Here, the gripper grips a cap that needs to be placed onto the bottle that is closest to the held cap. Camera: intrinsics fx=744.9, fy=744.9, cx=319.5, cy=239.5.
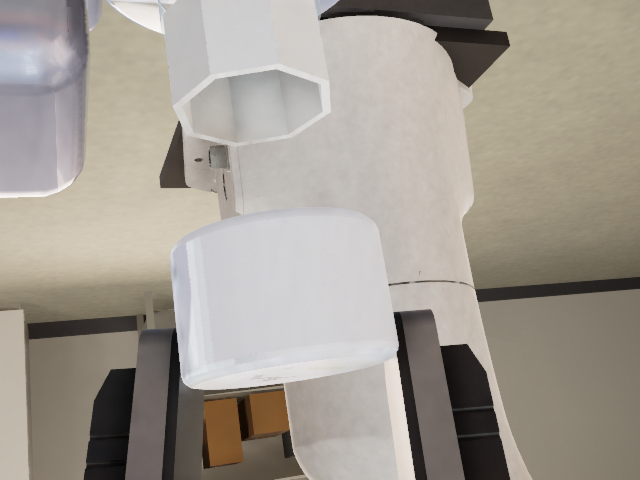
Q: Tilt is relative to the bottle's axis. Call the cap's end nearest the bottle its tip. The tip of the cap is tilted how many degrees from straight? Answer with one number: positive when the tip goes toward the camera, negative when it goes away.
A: +3°
